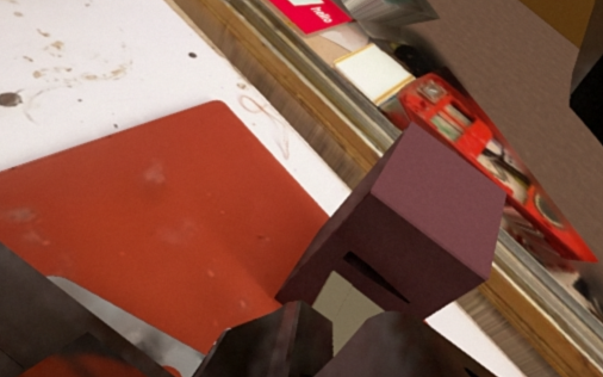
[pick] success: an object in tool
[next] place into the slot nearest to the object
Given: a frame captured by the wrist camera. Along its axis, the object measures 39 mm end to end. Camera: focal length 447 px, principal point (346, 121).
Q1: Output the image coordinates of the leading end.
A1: (361, 293)
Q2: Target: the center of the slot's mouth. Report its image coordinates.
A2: (377, 278)
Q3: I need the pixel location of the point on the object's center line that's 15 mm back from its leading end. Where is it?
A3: (338, 342)
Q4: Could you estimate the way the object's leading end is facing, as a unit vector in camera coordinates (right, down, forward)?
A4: [0.40, -0.48, 0.79]
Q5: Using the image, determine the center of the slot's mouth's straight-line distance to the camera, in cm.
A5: 14.0 cm
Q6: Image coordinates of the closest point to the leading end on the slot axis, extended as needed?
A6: (362, 311)
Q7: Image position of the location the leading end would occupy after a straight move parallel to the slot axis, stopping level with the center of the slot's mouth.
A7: (376, 261)
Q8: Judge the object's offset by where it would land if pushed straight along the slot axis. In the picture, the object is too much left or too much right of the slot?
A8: Too much left
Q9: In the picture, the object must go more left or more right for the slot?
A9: More right
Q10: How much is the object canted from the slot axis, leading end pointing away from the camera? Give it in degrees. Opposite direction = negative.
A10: 1
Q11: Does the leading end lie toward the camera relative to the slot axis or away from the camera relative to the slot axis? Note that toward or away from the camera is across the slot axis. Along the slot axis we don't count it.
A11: toward
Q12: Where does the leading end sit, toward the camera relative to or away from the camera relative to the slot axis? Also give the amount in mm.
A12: toward, 6.9 mm
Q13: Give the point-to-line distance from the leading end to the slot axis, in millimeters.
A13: 7.2 mm
